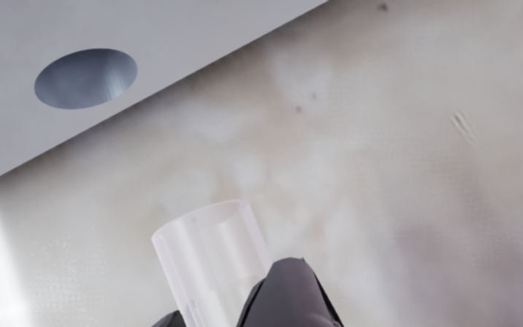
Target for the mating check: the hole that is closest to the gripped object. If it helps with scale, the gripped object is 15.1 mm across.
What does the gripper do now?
Swing the gripped object's rear end 4° to the near side, pivoting on its leading end. Move the gripped object 9.2 mm left and 4.2 mm to the far side. Then guide it straight in.
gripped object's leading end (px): (200, 220)
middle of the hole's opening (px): (87, 80)
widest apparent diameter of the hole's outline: 105 px
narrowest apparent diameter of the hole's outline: 57 px
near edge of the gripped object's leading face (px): (199, 208)
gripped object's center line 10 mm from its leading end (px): (225, 284)
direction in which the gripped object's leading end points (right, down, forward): [-0.37, -0.91, 0.16]
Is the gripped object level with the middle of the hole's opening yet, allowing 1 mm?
no
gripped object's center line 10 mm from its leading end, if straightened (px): (223, 283)
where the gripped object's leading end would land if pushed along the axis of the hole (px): (138, 50)
